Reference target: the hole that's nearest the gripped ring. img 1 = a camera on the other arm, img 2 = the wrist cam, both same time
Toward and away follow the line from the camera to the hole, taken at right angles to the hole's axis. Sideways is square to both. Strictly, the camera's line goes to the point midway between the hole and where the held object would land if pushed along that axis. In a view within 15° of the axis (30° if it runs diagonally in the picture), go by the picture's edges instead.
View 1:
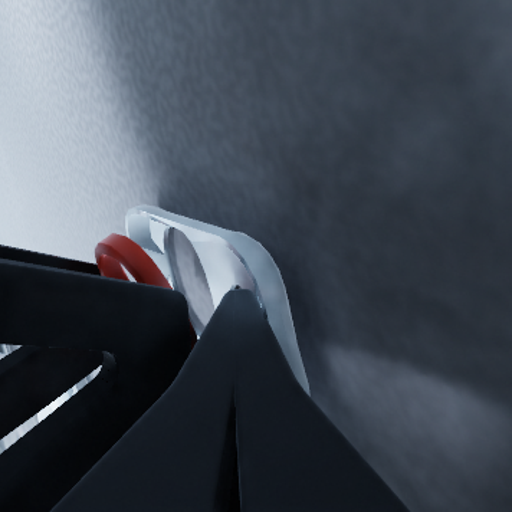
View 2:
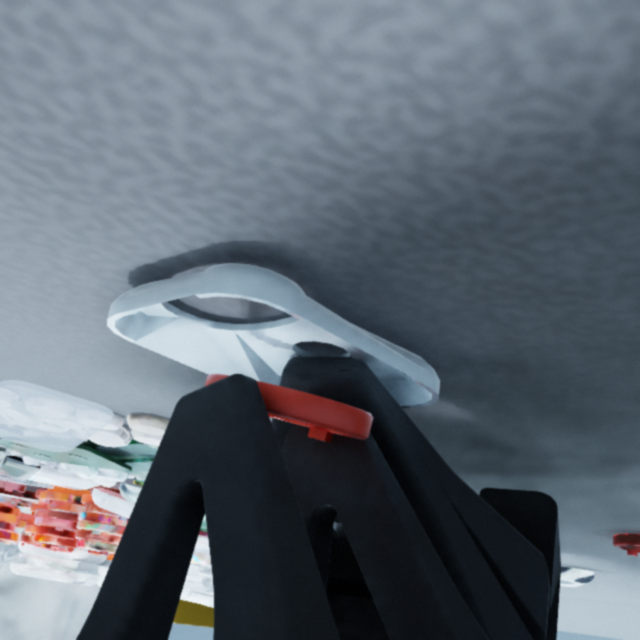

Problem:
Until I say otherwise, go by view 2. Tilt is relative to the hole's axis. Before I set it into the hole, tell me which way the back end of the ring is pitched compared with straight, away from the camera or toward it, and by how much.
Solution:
Away from the camera by 12°
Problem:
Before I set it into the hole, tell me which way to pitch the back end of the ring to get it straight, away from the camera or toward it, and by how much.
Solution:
Toward the camera by 12°
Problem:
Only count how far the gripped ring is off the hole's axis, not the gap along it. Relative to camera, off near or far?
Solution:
Near
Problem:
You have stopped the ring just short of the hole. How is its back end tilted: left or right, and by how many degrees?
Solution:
Left, 6°
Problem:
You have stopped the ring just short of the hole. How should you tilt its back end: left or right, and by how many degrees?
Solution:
Right, 6°
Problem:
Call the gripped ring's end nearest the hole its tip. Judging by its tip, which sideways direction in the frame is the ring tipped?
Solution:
Right
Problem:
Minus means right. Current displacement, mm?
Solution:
-2.0 mm
